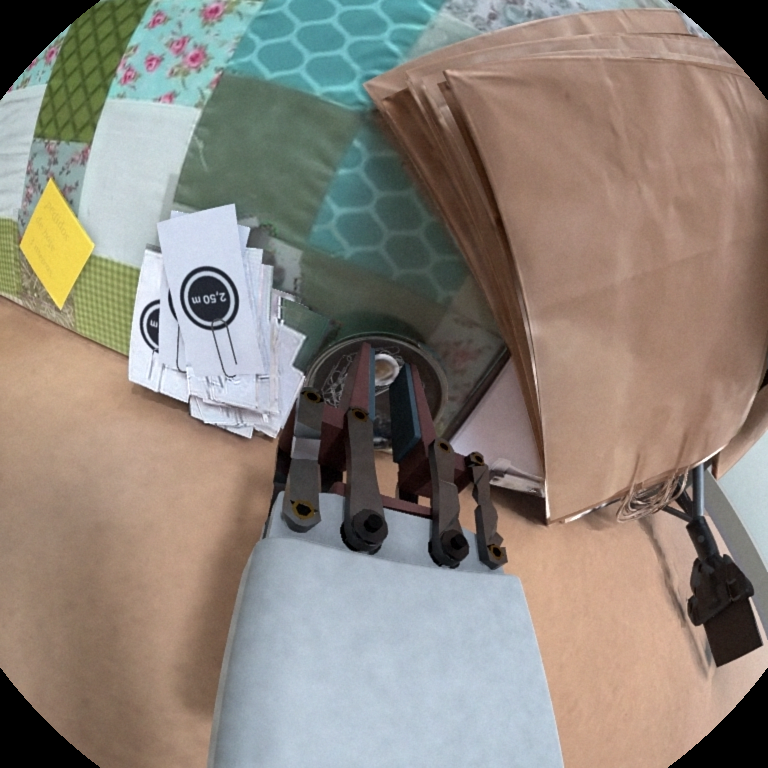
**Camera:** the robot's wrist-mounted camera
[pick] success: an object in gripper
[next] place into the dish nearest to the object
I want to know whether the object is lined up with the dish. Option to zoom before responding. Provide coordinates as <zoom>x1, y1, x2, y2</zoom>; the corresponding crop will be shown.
<zoom>200, 80, 580, 460</zoom>
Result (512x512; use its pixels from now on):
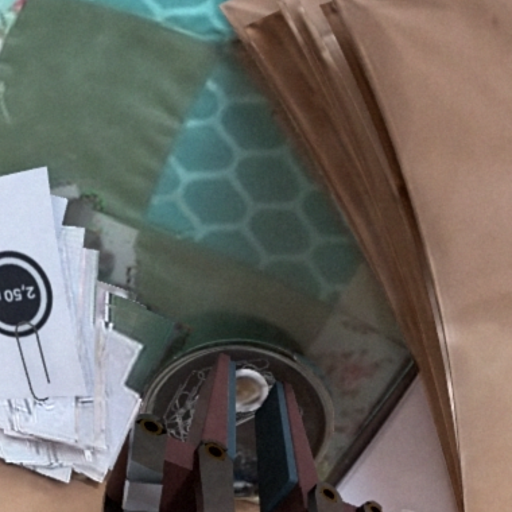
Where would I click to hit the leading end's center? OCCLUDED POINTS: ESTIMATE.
(244, 389)
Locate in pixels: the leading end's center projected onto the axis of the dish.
(237, 436)
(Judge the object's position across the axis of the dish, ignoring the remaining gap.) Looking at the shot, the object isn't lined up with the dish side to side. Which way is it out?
Right
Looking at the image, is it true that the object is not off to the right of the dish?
No
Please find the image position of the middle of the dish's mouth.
(237, 431)
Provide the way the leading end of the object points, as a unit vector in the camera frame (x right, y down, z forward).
[-0.02, -0.56, 0.83]
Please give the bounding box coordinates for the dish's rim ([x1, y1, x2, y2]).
[144, 347, 329, 496]
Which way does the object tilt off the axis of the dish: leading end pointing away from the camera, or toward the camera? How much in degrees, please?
Away, 1 degree
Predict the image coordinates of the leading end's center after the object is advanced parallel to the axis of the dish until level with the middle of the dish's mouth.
(244, 385)
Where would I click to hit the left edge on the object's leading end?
(220, 390)
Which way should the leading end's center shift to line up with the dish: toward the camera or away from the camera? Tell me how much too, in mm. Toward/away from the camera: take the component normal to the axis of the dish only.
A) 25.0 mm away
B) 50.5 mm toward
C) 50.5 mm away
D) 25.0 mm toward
A
